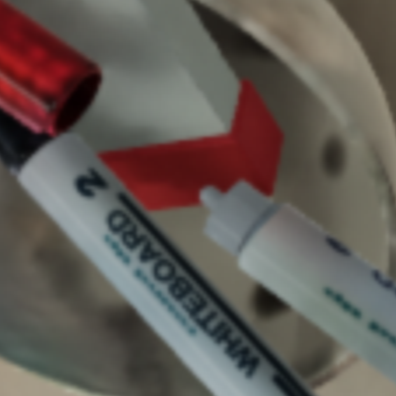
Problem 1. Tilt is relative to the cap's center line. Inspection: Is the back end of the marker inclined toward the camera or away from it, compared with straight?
The back end is inclined 7° toward the camera.

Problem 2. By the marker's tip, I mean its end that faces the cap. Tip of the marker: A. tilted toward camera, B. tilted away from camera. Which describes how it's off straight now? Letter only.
B
